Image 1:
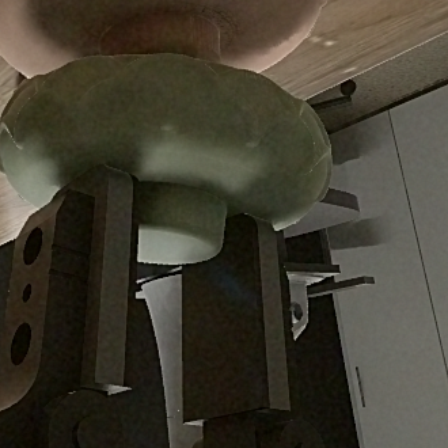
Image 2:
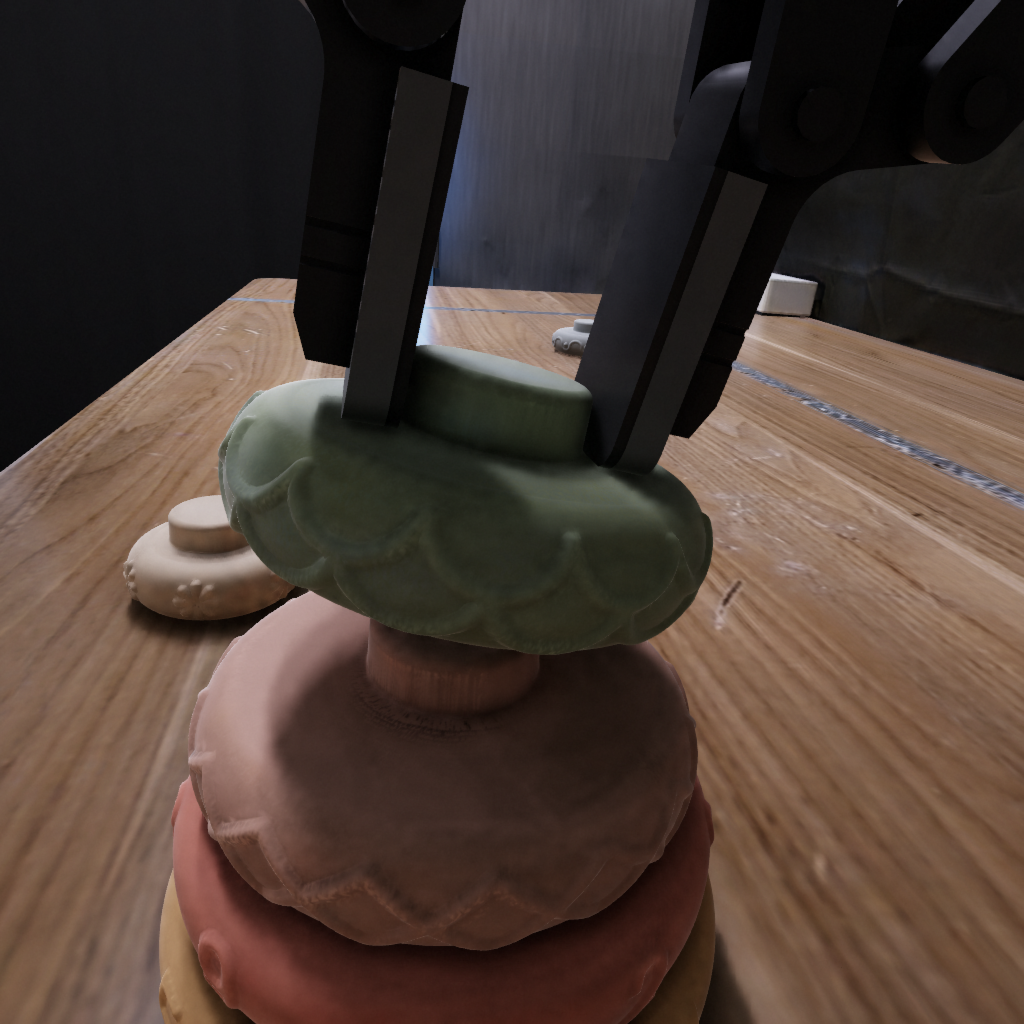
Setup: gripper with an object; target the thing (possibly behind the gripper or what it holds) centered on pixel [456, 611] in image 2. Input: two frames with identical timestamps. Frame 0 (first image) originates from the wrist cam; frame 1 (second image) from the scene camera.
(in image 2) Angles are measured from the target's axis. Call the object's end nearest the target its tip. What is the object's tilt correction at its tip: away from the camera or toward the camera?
The tip needs 4° away from the camera.
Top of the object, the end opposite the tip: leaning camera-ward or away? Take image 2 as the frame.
Away
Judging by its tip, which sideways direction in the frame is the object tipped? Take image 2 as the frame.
Left
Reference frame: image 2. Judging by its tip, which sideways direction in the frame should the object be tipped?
Right
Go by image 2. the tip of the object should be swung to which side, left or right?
right
